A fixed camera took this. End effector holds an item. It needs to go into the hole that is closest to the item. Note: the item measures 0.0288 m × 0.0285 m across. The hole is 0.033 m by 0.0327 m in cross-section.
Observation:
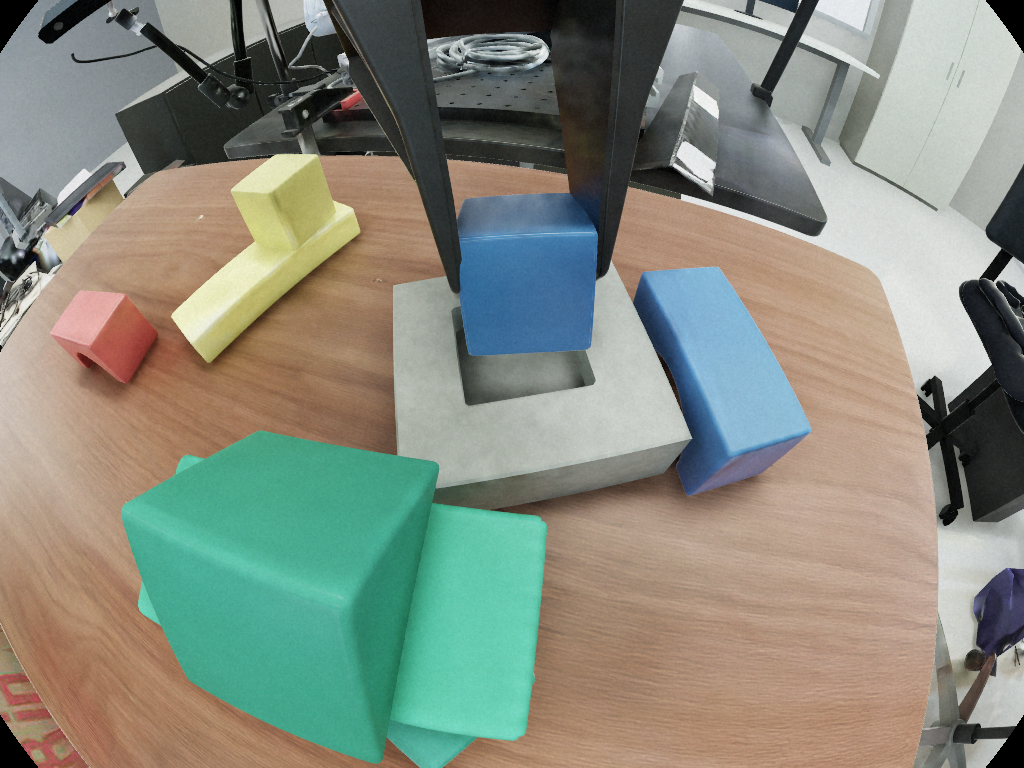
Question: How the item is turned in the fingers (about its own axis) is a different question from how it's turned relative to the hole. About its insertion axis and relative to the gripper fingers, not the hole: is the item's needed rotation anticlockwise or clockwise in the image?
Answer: anticlockwise
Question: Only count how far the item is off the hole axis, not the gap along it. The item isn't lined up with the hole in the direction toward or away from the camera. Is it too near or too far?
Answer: Too far
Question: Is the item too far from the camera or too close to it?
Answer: Too far from the camera, by 3.0 mm.
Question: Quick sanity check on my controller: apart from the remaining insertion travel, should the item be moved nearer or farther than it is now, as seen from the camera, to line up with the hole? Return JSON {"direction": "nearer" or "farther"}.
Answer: {"direction": "nearer"}
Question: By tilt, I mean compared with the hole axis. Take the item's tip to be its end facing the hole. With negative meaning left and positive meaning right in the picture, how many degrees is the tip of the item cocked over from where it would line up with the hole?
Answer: 3°
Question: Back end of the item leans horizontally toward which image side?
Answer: Left
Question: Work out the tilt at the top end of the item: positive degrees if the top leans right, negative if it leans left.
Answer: -3°
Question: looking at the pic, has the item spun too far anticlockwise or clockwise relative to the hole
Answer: clockwise
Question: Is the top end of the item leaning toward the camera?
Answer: No
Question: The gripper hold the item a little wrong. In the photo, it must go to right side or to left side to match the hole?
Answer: Left side
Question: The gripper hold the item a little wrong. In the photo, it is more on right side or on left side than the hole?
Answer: Right side
